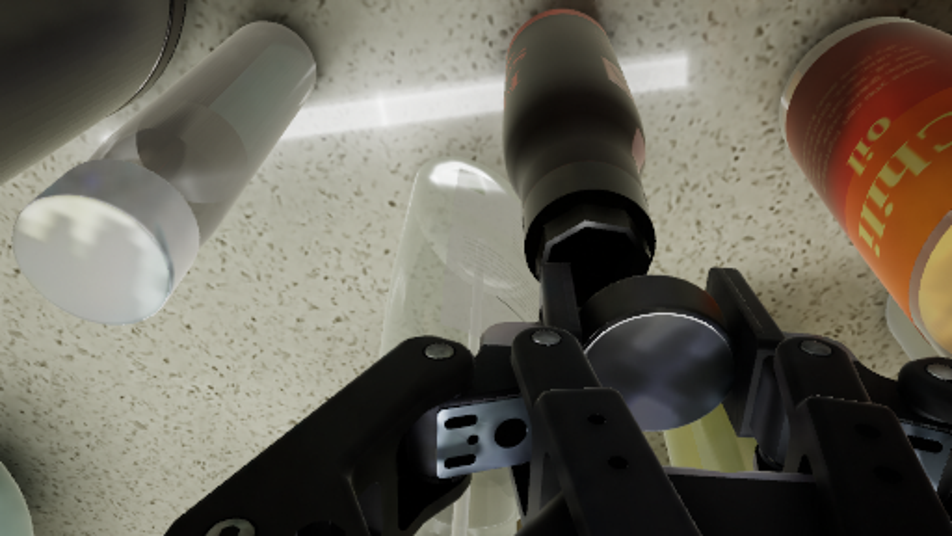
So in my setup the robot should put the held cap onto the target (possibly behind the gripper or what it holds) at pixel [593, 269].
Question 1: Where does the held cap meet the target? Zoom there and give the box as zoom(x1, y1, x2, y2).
zoom(550, 160, 890, 500)
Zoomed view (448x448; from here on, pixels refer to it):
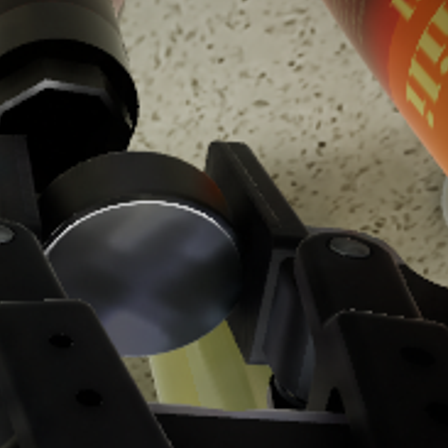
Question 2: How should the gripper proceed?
Shift the held cap 8.5 mm left and 5.0 mm toward the camera. Then slide it straight on.
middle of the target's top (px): (56, 144)
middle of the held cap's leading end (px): (126, 232)
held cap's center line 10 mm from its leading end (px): (135, 271)
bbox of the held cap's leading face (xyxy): [25, 147, 229, 308]
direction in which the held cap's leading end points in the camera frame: [0.06, -0.53, 0.85]
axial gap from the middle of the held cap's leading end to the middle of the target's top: 21.5 mm
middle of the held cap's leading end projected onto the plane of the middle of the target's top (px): (108, 157)
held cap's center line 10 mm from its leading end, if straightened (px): (136, 273)
